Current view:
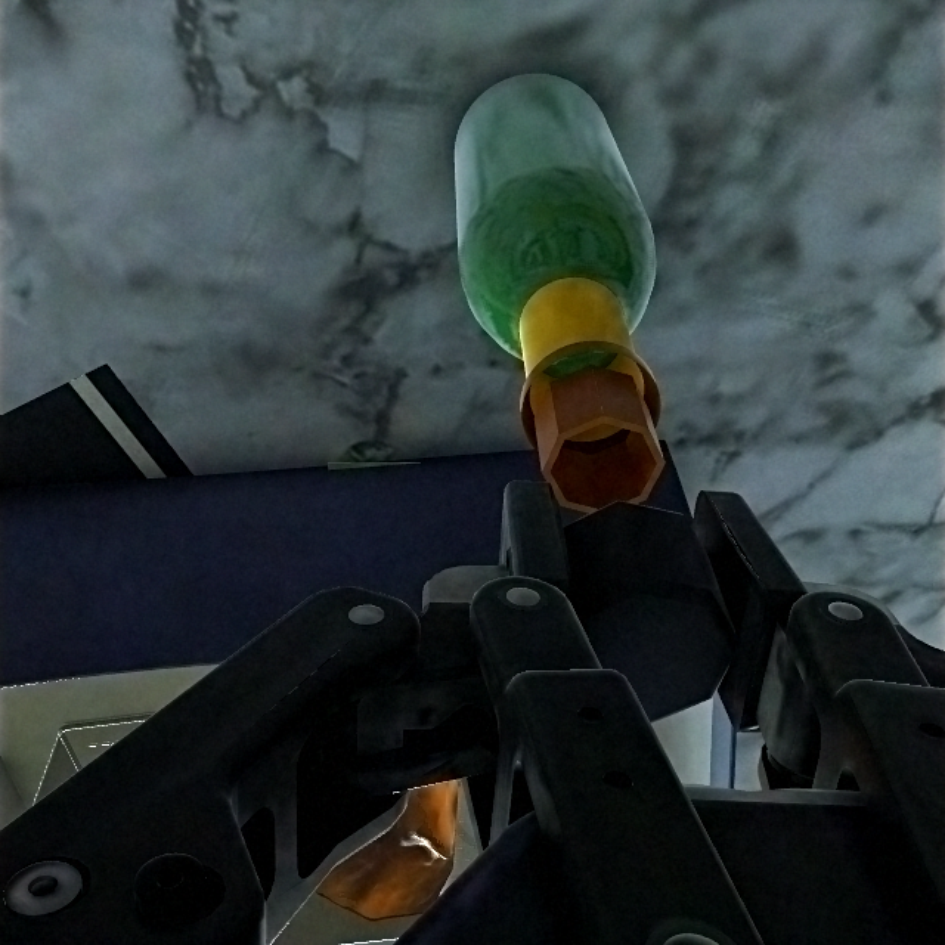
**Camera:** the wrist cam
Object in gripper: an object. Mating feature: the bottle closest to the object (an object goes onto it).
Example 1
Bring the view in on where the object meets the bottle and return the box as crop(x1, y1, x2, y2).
crop(390, 320, 790, 720)
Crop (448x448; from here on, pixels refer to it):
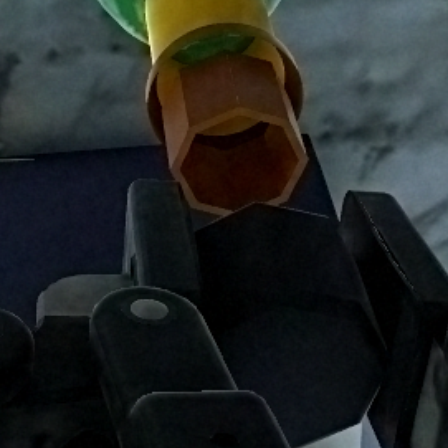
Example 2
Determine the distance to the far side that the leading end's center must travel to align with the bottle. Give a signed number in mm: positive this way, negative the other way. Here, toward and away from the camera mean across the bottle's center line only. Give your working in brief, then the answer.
Leading end at (260, 276), bottle at (239, 165)
Gap along the axis ≈ 28.3 mm
Pushed straight on, it lands at (234, 160)
Its miss has a component of 5.3 px to the near side
Scale that way ≈ 5.09 px/mm
Offset = 5.3 / 5.09 = 1.0 mm
=> 1.0
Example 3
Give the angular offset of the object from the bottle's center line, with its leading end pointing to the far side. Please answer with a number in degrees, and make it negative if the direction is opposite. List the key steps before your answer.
Leading end at (260, 276)
20 mm back along its center line: (283, 372)
If it were straight, that would be at (283, 380)
The difference has a component of 7.4 px to the near side
At about 5.65 px/mm, that's 7.4 / 5.65 = 1.3 mm
Its back end leans asin(1.3 / 20) = 4° that way, so its leading end points to the far side
=> 4
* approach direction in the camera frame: [-0.03, -0.58, 0.82]
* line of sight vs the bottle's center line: 36°
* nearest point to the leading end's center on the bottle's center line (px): (265, 281)
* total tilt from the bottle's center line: 4°
